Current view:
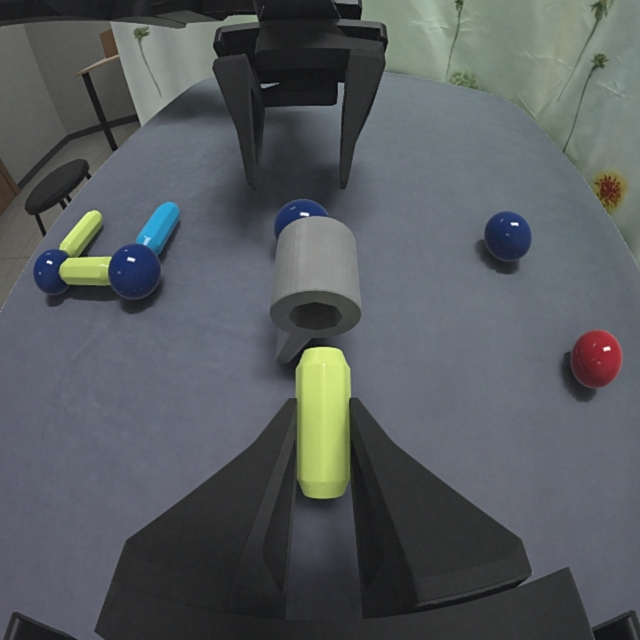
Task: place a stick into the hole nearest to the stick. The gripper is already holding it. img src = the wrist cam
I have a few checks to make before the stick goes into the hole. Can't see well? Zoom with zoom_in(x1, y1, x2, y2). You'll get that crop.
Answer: zoom_in(130, 240, 460, 570)
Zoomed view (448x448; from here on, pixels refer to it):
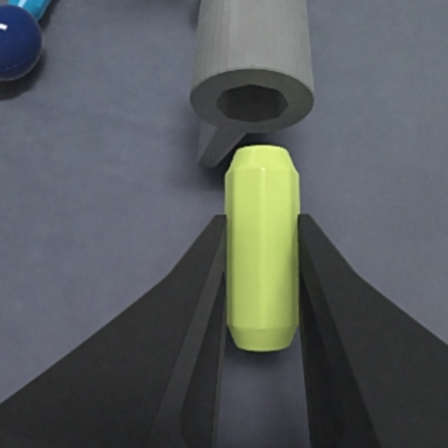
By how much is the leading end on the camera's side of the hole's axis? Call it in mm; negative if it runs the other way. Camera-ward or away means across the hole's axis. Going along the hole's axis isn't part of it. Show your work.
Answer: Leading end at (261, 151), hole at (252, 104)
Gap along the axis ≈ 12.1 mm
Pushed straight in, it lands at (261, 111)
Its miss has a component of 7.0 px away from the camera
Scale that way ≈ 1.85 px/mm
Offset = 7.0 / 1.85 = 3.8 mm
Answer: -3.8
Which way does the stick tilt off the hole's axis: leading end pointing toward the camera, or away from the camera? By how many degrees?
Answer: 12° toward
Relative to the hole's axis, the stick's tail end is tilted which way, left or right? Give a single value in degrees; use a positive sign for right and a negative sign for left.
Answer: +1
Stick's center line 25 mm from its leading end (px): (262, 245)
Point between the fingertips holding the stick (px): (262, 231)
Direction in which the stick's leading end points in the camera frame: [-0.01, -0.95, 0.32]
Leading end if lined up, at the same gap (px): (251, 144)
